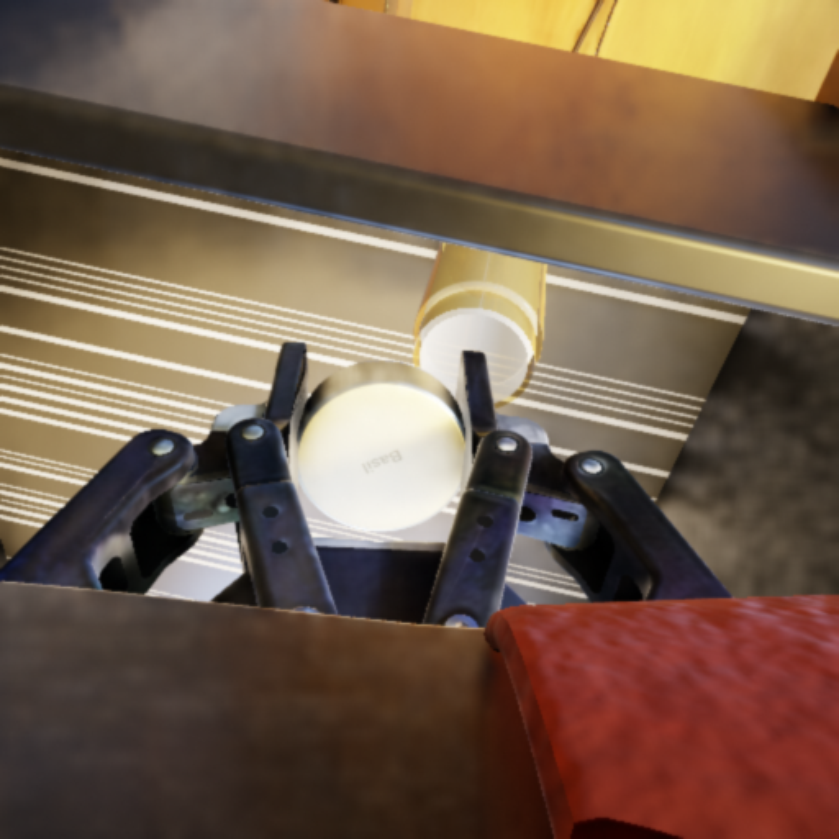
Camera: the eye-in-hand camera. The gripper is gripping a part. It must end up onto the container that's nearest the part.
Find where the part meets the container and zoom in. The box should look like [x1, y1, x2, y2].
[200, 130, 610, 540]
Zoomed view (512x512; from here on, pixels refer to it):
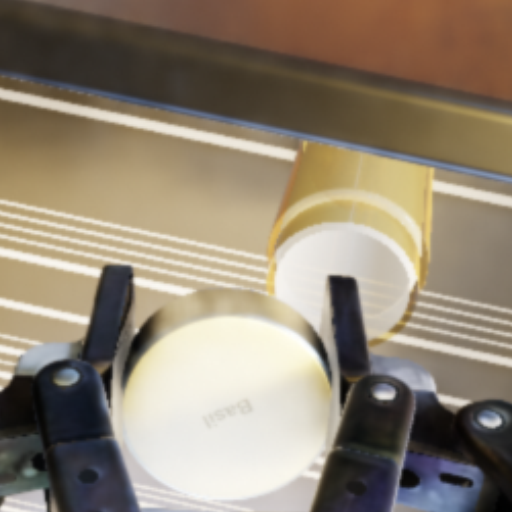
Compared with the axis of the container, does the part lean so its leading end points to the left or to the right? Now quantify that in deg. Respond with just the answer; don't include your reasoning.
left, 9.8 degrees
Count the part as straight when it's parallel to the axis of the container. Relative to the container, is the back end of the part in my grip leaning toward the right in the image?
Yes
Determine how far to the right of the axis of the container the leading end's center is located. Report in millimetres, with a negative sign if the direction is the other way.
-20.7
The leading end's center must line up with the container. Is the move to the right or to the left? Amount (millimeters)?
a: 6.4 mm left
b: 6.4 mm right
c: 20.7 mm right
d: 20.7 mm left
c
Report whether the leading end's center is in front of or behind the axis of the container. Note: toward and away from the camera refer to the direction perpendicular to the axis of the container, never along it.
in front
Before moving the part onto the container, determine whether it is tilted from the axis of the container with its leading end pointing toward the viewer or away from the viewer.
away
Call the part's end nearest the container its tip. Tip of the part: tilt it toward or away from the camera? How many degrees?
Toward, 12.1°
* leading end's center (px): [227, 381]
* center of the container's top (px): [345, 266]
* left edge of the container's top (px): [268, 247]
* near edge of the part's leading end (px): [243, 286]
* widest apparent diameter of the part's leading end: 209 px
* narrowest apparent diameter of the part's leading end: 181 px
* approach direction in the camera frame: [0.15, -0.60, 0.78]
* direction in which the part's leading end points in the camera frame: [-0.05, -0.46, 0.89]
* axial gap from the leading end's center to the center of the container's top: 60.7 mm
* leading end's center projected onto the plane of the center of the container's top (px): [271, 240]
